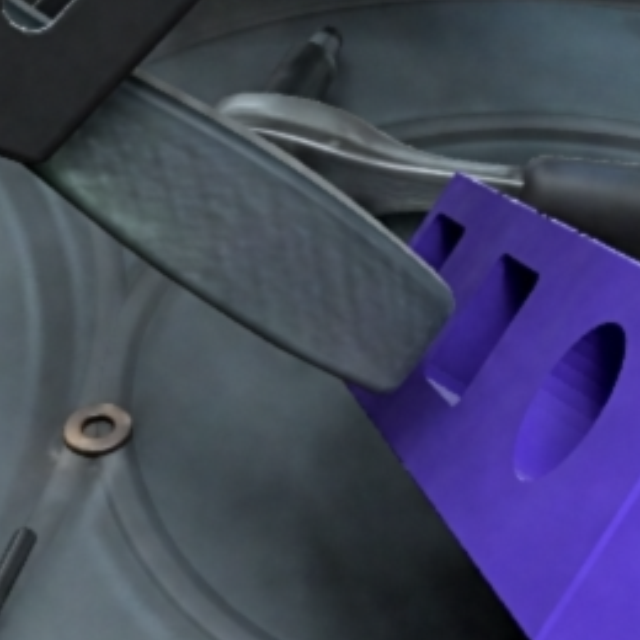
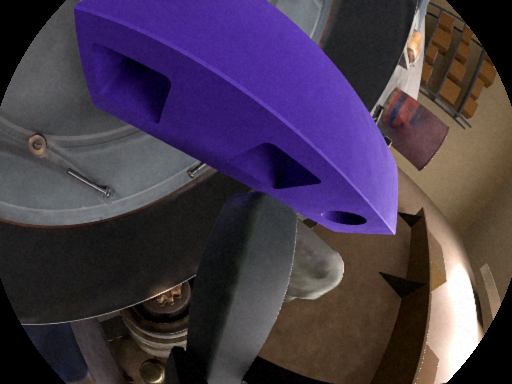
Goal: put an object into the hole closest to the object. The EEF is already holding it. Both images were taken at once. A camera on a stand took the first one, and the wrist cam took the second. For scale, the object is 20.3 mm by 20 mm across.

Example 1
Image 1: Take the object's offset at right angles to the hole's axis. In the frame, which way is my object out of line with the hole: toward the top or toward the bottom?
bottom
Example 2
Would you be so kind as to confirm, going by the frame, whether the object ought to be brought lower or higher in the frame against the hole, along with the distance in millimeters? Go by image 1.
Higher, 5.9 mm
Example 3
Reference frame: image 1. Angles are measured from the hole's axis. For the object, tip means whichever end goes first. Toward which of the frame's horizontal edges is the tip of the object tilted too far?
Toward the bottom edge
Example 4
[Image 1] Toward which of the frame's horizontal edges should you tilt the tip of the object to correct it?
Toward the top edge
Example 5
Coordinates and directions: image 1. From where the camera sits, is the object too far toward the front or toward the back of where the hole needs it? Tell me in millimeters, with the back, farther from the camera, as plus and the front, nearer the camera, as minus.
-3.6 mm
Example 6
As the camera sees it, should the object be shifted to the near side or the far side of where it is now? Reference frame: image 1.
the far side
